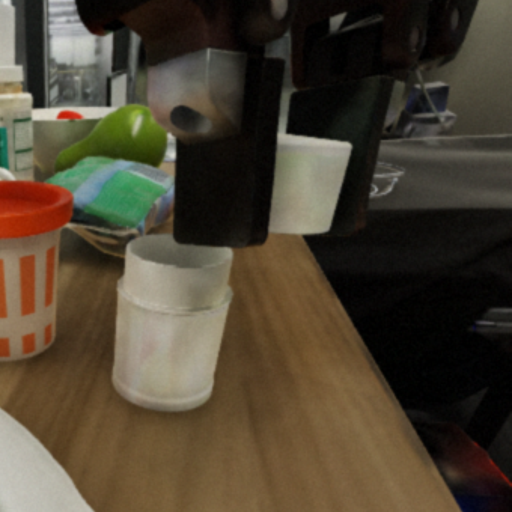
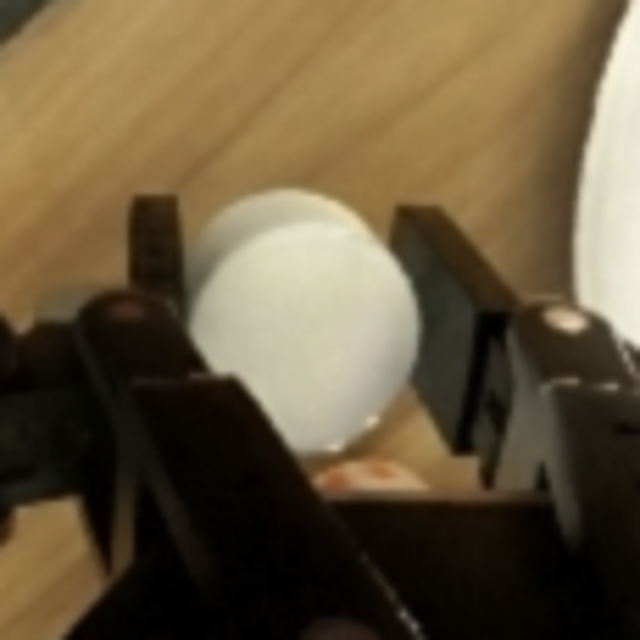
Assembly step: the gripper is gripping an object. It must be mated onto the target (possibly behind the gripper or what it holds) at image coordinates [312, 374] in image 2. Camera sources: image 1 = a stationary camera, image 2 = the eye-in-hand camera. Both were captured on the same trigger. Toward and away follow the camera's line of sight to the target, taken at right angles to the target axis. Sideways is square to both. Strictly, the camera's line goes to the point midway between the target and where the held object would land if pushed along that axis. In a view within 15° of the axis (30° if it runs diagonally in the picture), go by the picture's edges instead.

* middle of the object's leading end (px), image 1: x=256, y=222
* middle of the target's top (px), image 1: x=178, y=248
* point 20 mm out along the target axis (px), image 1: x=187, y=175
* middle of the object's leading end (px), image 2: x=282, y=294
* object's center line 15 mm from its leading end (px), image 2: x=299, y=328
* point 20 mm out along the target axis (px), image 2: x=354, y=419
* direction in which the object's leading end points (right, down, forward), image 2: [-0.02, -0.28, 0.96]
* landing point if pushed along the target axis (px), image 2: x=264, y=278
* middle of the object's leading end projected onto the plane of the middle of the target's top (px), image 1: x=249, y=258

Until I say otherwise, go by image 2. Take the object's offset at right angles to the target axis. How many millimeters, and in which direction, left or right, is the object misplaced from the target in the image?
8.7 mm, left

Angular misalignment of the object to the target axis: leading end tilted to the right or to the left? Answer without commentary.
right

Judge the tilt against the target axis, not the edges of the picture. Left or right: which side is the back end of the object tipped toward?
Left

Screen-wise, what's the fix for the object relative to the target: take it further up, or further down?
Take it further down on the screen.

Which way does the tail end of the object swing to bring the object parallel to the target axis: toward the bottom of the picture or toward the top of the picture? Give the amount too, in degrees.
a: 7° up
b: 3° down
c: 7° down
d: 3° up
d

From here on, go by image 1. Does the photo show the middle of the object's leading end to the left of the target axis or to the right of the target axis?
right

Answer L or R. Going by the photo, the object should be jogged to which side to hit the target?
L
